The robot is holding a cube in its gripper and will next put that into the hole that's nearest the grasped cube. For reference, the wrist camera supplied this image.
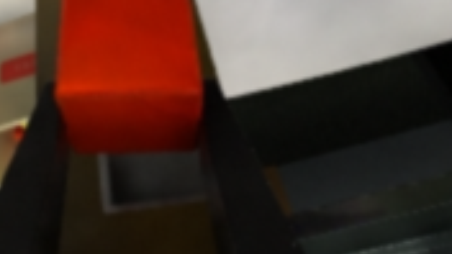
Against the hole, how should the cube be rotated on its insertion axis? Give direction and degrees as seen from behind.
Anticlockwise 6°

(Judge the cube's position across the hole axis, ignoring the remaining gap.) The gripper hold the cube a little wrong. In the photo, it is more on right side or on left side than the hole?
Left side

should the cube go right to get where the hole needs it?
yes

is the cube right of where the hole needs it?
no
